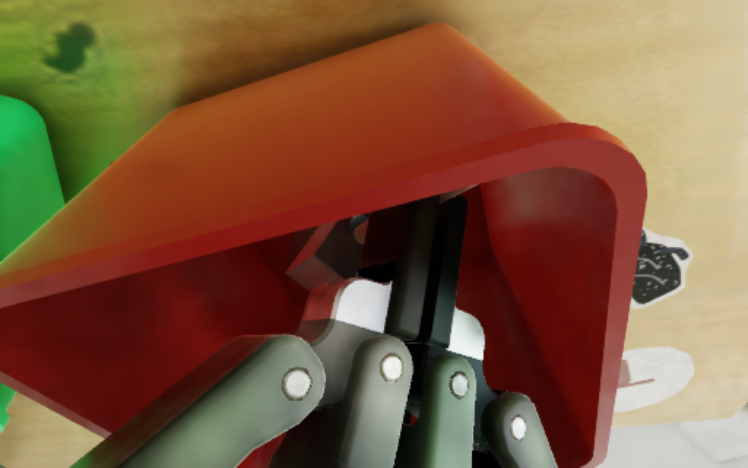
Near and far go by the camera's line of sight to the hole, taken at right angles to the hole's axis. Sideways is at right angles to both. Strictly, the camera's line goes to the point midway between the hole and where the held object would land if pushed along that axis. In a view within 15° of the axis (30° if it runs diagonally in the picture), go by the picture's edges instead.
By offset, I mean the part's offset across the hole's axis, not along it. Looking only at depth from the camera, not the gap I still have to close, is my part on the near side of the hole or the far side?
It's on the near side.
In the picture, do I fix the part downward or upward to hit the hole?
Fix it upward in the picture.
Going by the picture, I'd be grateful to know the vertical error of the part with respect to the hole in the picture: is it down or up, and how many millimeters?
Down, 2.5 mm
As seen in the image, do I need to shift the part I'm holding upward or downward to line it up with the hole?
upward
